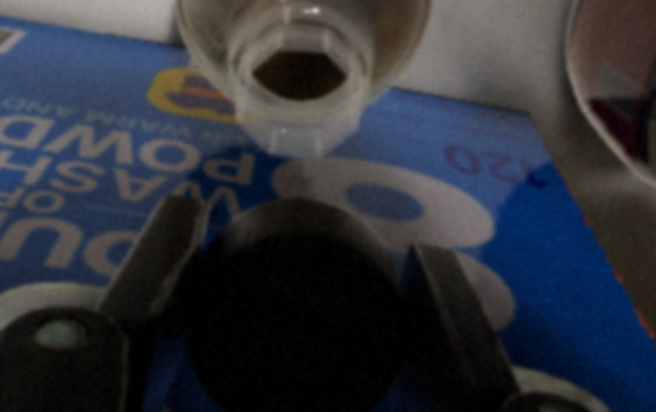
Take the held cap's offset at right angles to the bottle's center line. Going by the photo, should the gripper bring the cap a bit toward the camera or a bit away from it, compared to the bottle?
A bit toward the camera, 14 mm.
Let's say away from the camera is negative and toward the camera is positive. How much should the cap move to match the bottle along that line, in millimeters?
+14 mm
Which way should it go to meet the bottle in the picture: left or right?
Left
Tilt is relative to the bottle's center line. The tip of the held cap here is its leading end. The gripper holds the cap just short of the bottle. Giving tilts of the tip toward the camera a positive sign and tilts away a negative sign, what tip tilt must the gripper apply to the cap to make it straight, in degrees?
+12°
